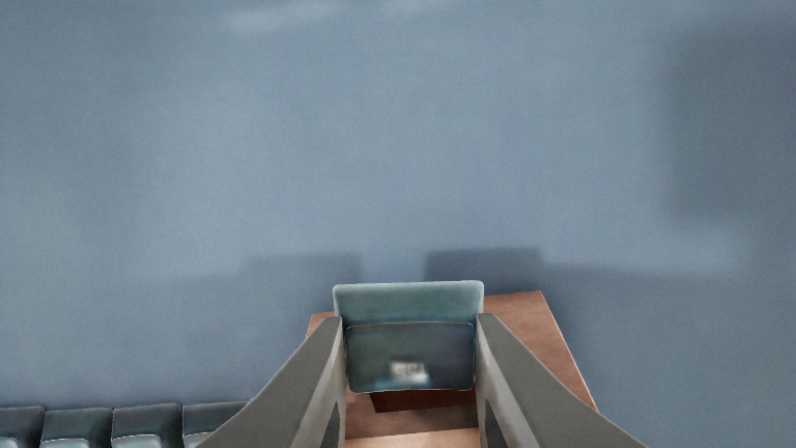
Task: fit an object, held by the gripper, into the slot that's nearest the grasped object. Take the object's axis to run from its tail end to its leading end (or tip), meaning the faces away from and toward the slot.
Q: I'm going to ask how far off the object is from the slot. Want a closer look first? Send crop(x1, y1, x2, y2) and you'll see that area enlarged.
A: crop(190, 68, 570, 448)
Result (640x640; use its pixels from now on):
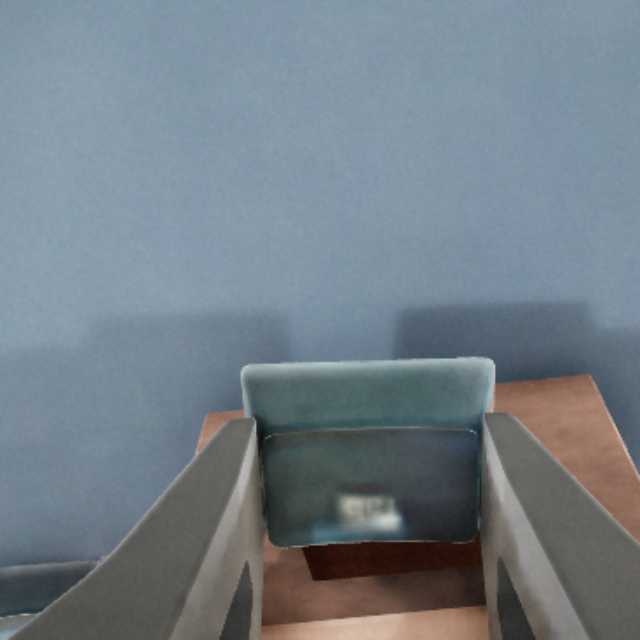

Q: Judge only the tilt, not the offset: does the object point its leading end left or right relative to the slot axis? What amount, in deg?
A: left, 5°

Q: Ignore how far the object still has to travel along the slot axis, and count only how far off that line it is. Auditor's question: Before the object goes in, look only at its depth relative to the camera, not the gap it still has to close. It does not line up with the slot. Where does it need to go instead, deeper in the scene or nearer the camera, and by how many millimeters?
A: Deeper in the scene, 3 mm

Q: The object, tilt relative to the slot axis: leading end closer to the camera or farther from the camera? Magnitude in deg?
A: farther, 3°

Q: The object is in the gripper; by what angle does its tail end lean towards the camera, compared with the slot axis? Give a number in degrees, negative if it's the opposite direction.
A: +3
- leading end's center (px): (372, 522)
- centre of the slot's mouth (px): (420, 538)
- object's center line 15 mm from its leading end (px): (368, 404)
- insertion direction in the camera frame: [0.11, 0.93, 0.34]
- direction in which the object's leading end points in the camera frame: [0.03, 0.92, 0.38]
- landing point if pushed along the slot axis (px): (376, 559)
